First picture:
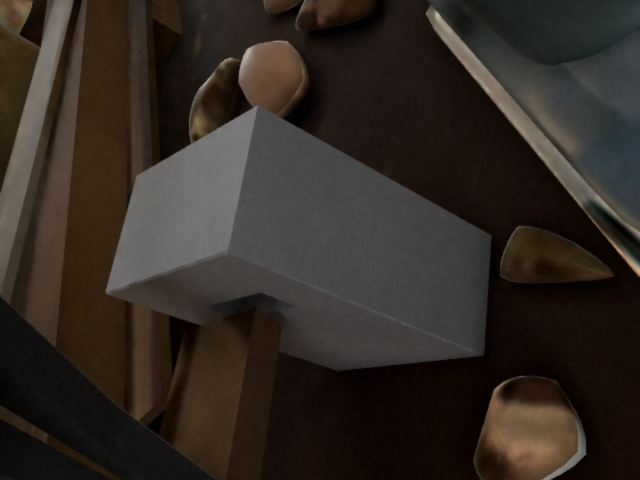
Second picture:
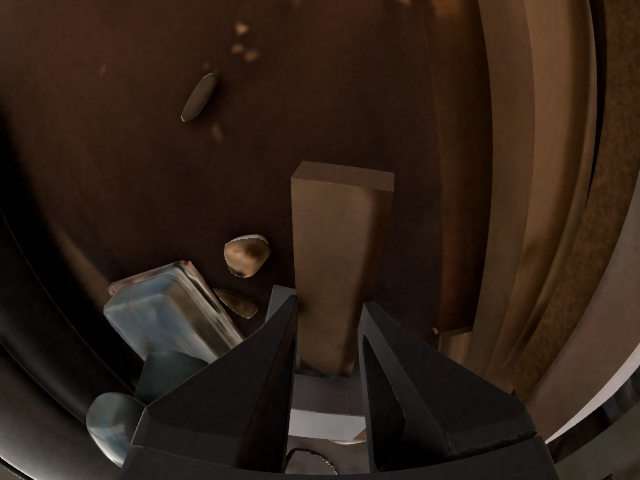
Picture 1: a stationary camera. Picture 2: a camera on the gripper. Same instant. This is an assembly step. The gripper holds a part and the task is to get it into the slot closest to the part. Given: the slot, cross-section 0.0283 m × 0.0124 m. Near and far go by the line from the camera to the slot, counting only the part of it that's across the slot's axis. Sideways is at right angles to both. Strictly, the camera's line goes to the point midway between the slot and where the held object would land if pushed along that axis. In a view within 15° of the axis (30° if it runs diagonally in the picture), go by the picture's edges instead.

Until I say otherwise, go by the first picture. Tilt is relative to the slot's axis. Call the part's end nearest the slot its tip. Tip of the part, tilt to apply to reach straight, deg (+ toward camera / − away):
17°

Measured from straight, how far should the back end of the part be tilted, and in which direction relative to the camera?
17°, away from the camera

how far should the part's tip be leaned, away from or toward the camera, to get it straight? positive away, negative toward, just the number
-17°

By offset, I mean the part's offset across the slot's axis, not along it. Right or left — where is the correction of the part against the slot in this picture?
Right

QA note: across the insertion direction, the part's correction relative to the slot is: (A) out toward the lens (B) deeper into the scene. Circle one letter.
A

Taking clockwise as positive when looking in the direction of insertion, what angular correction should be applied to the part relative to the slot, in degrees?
-11°

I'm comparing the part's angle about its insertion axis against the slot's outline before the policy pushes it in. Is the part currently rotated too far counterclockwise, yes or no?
No.

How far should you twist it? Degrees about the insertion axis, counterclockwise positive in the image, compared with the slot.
+11

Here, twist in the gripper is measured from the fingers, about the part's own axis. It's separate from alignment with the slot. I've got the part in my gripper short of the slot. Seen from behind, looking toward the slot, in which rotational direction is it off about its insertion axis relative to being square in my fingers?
Clockwise

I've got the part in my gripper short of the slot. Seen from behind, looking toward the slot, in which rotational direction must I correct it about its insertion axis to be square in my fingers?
Counter-clockwise

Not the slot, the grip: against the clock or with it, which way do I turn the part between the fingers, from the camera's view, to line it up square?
against
